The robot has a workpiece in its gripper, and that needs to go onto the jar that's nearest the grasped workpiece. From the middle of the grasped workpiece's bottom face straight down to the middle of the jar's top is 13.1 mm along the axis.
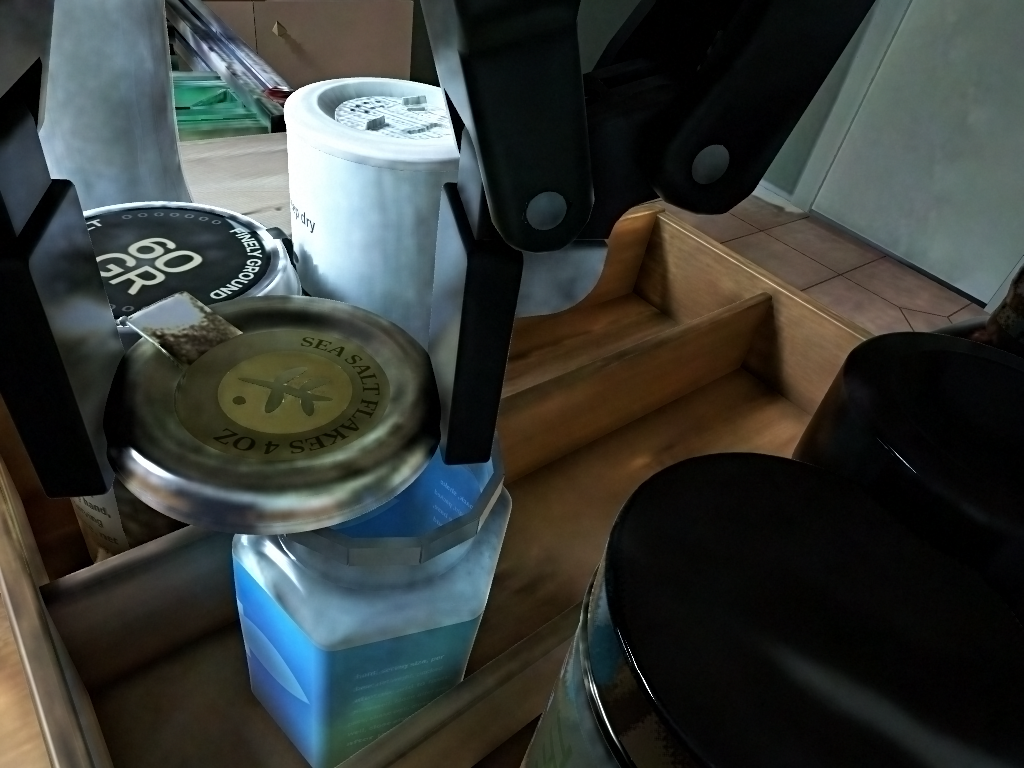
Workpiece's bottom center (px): [285, 409]
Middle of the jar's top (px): [385, 449]
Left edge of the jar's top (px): [256, 453]
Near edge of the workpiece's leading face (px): [274, 537]
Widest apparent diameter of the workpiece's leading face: 340 px
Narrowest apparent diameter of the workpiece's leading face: 216 px
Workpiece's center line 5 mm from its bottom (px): [284, 384]
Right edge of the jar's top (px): [503, 446]
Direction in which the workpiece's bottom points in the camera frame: [-0.16, 0.77, 0.62]
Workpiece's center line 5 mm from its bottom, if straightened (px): [283, 384]
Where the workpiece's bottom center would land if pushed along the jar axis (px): [289, 467]

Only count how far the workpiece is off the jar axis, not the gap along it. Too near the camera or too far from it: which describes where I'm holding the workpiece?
Too near the camera.

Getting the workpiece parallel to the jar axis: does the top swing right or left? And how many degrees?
Left, 1°

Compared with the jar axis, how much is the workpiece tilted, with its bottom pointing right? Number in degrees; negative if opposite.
-1

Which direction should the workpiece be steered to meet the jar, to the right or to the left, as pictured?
It should be steered to the right.

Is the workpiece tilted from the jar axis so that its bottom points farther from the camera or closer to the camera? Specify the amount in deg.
Closer, 1°
